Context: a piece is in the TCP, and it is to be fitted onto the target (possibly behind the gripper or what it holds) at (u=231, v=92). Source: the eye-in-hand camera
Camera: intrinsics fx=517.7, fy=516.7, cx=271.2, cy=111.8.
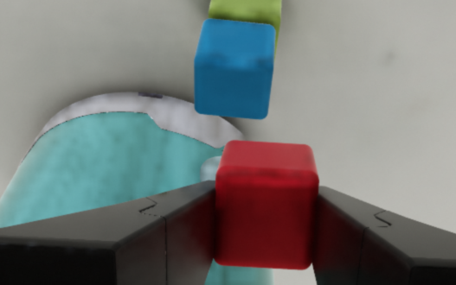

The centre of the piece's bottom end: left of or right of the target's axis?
Right
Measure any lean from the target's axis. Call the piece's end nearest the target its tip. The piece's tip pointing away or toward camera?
away
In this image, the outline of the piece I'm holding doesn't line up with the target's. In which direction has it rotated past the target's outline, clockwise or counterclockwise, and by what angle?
Counterclockwise, 3°.
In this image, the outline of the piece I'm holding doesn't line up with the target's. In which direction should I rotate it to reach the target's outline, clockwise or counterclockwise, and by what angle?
Clockwise, 3°.
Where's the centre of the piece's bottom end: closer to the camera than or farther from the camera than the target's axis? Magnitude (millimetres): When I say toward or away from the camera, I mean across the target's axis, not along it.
Farther, 1.1 mm
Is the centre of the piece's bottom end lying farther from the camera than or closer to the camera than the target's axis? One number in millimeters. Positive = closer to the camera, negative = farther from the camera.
-1.1
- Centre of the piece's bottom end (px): (266, 183)
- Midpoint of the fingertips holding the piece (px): (274, 196)
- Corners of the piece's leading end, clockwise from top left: (226, 138), (312, 143), (305, 226), (223, 221)
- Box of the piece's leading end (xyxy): [223, 138, 312, 226]
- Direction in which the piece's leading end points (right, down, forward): [0.01, -0.24, 0.97]
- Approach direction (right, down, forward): [0.03, -0.68, 0.73]
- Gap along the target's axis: 37.1 mm
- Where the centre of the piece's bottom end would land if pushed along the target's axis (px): (271, 99)
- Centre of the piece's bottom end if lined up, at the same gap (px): (220, 176)
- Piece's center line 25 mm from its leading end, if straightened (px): (262, 259)
